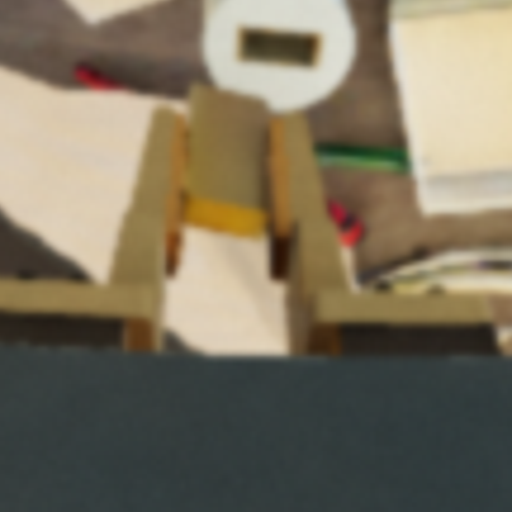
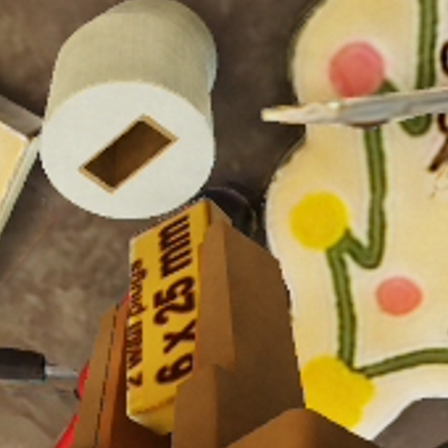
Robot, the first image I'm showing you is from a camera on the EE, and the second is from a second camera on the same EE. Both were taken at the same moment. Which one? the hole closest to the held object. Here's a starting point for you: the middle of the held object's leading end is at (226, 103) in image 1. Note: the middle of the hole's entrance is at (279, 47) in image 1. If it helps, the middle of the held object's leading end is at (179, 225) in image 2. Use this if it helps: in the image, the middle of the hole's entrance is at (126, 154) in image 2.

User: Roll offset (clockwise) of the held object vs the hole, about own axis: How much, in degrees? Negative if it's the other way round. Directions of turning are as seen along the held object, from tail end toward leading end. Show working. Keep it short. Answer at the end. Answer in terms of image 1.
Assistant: Across its leading end, its midline runs from (188, 95) to (264, 112)
Matched to the hole, that would run from (187, 100) to (266, 107)
So it's rolled about 9° clockwise
=> 9
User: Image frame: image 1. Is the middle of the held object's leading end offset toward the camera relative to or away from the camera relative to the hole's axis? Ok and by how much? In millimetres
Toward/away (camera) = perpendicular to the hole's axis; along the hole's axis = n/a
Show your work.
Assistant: Image 1: leading end at (226, 103), hole at (279, 47)
Image 2: leading end at (179, 225), hole at (126, 154)
Let g be the gap along the axis, d the offset away from image 1's camera, and s the offset to the right in image 1
s ≈ -13.0 mm
In image 1 it looks 11.2 mm out along the axis: 0.47 g + 0.88 d + 0.05 s = 11.2
In image 2 it looks 12.7 mm out along the axis: 0.6 g - 0.41 d + 0.68 s = 12.7
Solving: g = 33.0 mm, d = -4.2 mm
=> 4.2 mm toward
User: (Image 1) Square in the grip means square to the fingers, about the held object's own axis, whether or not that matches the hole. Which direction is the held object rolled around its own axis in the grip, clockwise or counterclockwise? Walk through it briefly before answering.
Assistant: Across its leading end, its midline runs from (188, 95) to (264, 112)
Square in the fingers, that would run from (187, 102) to (266, 105)
So it's rolled about 12° clockwise
=> clockwise
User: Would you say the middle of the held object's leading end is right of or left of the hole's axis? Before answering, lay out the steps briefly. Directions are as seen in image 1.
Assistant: Leading end at (226, 103), hole at (279, 47)
Gap along the axis ≈ 32.7 mm
Pushed straight in, it lands at (227, 35)
Its miss has a component of 51.3 px left
Scale that way ≈ 3.94 px/mm
Offset = 51.3 / 3.94 = 13.0 mm
=> left
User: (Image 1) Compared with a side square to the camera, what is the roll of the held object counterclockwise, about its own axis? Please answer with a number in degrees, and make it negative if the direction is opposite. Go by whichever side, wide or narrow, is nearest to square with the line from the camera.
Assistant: -16
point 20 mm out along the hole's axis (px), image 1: (282, 87)
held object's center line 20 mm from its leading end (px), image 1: (227, 155)
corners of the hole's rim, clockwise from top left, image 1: (243, 28), (318, 35), (313, 66), (239, 59)
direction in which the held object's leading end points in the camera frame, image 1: [-0.05, -0.57, 0.82]
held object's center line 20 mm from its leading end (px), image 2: (181, 305)
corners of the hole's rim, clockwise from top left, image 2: (82, 167), (141, 117), (172, 141), (112, 189)
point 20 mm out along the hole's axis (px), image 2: (123, 213)
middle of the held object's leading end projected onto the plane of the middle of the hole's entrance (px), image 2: (176, 124)
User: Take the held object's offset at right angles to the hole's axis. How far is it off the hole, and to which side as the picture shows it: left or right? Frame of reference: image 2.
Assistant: 10.8 mm to the right
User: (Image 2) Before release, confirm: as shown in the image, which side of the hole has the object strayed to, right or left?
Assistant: Right
